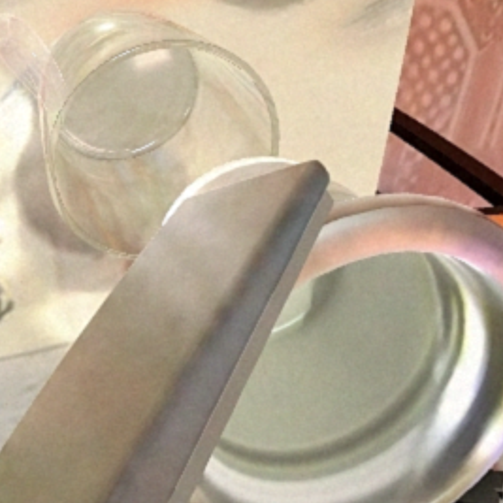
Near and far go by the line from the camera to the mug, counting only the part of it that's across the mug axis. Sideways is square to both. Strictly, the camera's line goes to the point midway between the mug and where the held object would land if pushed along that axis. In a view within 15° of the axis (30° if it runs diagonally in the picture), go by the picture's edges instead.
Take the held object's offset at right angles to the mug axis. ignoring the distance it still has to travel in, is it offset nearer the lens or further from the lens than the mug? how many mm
further from the lens, 18.8 mm
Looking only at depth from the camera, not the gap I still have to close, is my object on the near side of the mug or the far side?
It's on the far side.
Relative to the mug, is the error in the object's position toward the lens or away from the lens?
Away from the lens
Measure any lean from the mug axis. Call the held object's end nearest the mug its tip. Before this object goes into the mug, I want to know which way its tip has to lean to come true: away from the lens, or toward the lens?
Toward the lens
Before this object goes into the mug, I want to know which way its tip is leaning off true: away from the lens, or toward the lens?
Away from the lens
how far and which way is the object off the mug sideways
4.4 mm right
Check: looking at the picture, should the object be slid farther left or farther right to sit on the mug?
Farther left
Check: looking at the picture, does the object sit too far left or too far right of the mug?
Too far right
